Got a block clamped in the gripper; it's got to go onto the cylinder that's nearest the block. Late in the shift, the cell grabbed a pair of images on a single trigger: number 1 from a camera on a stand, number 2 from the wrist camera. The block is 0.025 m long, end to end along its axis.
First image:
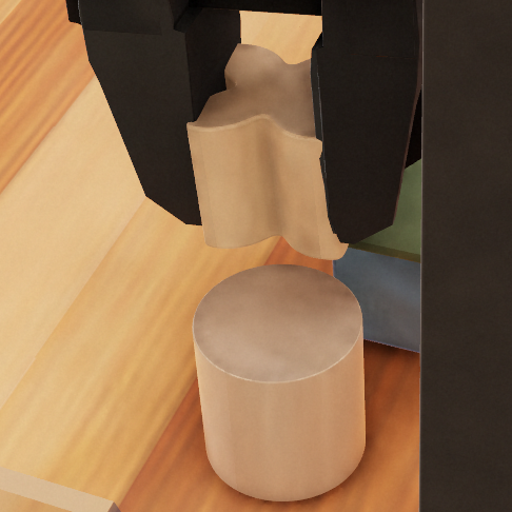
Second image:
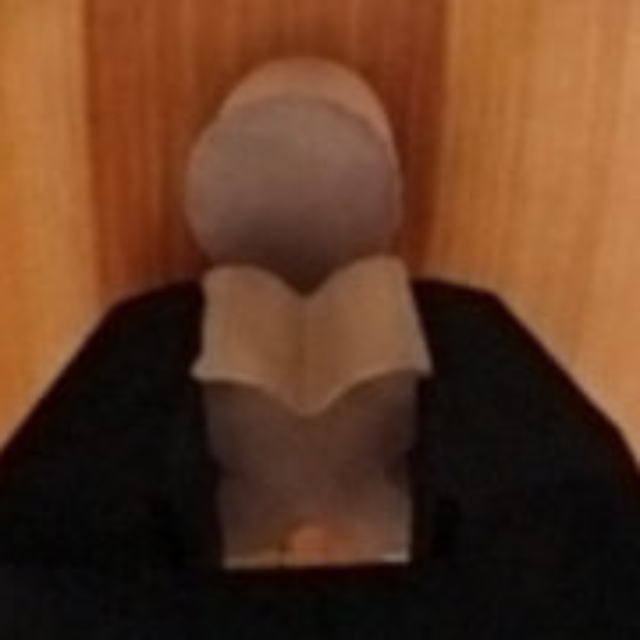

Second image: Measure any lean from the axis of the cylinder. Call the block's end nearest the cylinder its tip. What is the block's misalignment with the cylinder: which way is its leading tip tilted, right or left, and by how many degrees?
Left, 4 degrees
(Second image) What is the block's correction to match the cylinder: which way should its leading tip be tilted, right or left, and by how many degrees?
Right, 4 degrees
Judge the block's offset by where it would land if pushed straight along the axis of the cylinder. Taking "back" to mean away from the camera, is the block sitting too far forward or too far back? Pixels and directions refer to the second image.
too far back
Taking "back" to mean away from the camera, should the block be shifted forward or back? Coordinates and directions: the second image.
forward
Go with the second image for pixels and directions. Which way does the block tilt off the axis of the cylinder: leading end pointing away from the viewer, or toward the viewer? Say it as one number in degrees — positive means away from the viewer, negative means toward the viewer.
-1
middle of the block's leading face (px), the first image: (292, 210)
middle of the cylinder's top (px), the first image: (277, 320)
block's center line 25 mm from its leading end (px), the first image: (277, 89)
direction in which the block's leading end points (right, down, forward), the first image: [0.11, 0.75, 0.65]
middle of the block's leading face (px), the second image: (308, 347)
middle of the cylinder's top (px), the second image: (292, 199)
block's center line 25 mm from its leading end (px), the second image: (309, 473)
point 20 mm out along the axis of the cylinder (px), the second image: (280, 257)
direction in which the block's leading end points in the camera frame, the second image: [0.09, -0.44, 0.89]
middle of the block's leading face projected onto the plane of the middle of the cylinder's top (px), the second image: (311, 311)
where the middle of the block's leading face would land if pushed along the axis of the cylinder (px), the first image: (294, 255)
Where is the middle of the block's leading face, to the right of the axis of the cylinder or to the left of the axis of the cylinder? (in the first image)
right
